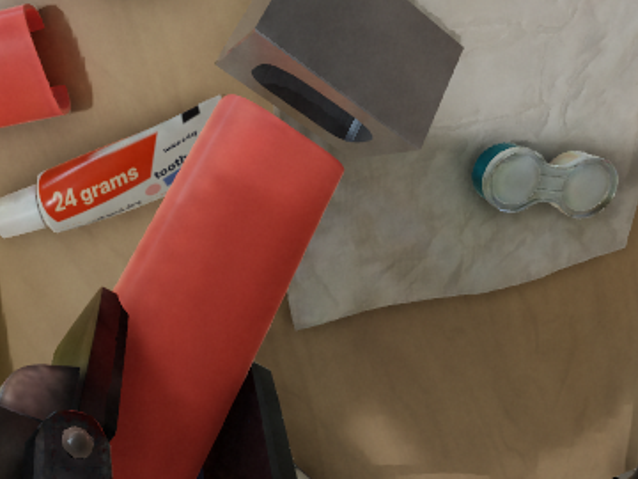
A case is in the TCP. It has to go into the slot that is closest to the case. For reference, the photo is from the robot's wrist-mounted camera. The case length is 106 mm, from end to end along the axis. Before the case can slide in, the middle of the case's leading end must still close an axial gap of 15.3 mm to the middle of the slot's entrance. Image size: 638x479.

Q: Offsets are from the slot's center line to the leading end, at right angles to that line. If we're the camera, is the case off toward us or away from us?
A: toward us
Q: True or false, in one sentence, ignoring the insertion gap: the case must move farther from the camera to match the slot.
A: True, it must move farther from the camera.
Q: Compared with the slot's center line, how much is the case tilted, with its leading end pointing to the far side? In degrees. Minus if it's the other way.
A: 7
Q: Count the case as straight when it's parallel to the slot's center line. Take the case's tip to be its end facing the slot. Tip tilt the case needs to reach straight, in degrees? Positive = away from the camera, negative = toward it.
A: -7°
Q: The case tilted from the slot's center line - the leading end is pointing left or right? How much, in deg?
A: 0°
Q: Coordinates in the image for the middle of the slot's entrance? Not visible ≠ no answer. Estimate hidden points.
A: (312, 105)
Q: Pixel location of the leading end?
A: (282, 136)
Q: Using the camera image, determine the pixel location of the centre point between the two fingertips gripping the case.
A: (167, 356)
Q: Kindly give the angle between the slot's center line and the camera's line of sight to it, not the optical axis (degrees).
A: 67°
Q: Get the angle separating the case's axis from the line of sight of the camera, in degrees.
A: 65°
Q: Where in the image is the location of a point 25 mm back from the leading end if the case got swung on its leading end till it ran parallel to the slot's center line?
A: (242, 212)
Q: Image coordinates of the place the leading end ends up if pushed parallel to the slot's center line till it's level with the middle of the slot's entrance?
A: (305, 93)
